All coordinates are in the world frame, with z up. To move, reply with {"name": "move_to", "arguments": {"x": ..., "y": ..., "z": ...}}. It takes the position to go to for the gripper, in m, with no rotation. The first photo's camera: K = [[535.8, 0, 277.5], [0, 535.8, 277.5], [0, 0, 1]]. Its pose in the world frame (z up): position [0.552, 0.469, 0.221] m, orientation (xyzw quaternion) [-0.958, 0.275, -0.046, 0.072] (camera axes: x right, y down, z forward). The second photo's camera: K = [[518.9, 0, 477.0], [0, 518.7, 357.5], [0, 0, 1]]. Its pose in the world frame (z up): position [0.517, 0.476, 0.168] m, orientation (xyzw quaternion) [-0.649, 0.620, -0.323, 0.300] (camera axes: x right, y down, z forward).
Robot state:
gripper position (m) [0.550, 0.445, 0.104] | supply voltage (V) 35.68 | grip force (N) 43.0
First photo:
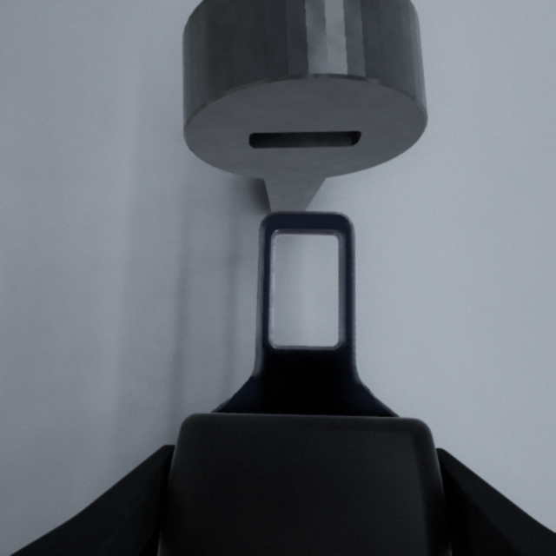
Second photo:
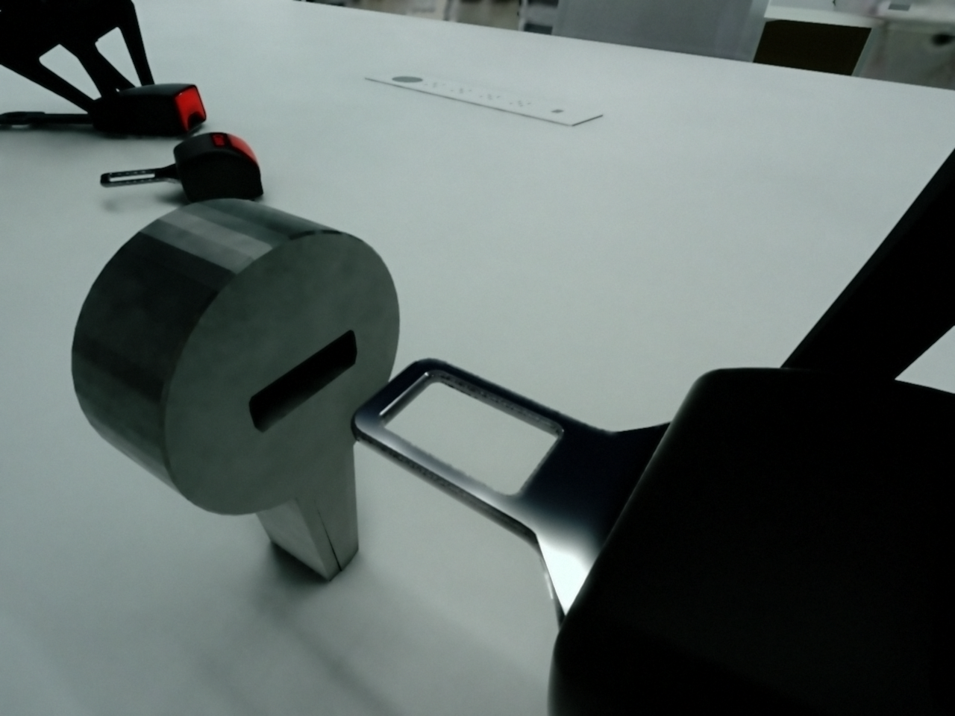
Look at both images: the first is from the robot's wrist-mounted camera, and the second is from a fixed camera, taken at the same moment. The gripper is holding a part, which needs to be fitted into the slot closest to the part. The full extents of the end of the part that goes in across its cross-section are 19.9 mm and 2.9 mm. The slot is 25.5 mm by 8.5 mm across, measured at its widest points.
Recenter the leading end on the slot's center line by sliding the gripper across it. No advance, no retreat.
{"name": "move_to", "arguments": {"x": 0.551, "y": 0.444, "z": 0.096}}
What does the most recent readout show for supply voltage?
35.68 V
